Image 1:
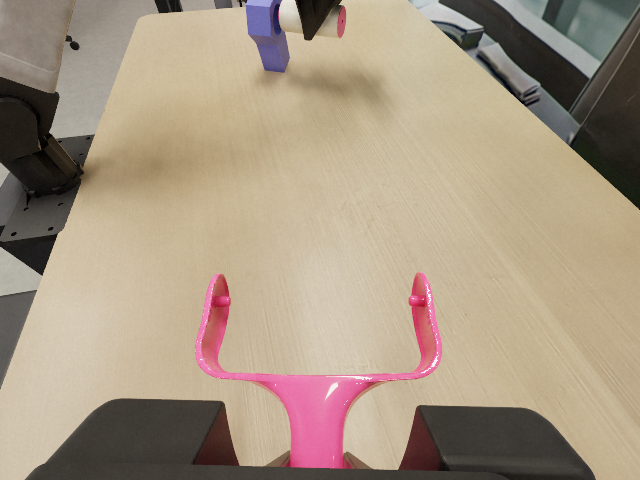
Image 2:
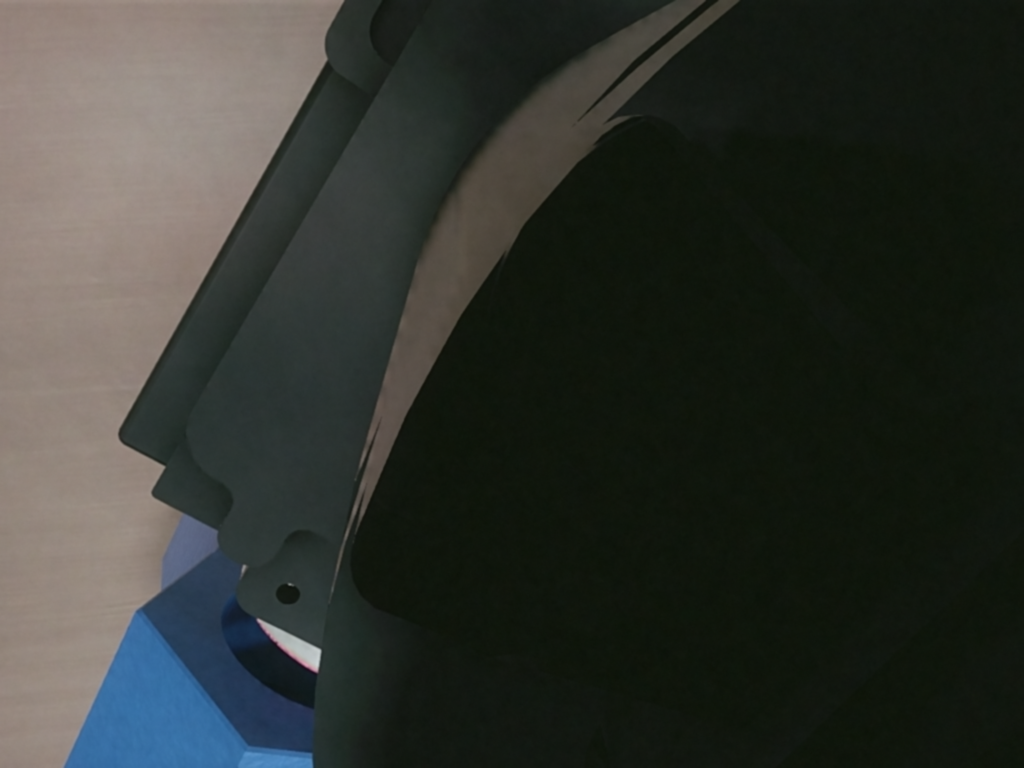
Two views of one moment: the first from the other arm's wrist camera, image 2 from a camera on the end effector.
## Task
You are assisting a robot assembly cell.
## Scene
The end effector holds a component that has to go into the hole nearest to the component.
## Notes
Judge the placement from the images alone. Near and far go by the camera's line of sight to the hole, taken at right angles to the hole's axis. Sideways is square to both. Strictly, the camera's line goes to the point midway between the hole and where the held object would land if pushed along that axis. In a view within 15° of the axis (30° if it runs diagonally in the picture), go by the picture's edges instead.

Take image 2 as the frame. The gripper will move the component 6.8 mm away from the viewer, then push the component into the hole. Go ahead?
Not yet. Swing the component's rear end 6 degrees to the left, pivoting on its leading end. Then make that move, and push it straight in.
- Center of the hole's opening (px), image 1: (277, 20)
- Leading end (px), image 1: (284, 15)
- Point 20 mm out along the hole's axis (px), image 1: (289, 21)
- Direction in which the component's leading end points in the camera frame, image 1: [-0.93, -0.27, 0.23]
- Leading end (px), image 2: (334, 616)
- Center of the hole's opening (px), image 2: (320, 642)
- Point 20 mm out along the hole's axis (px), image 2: (359, 566)
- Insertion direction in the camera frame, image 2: [-0.46, 0.87, 0.17]
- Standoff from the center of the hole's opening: 11.0 mm
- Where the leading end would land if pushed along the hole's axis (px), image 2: (312, 659)
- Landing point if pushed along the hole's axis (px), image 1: (277, 15)
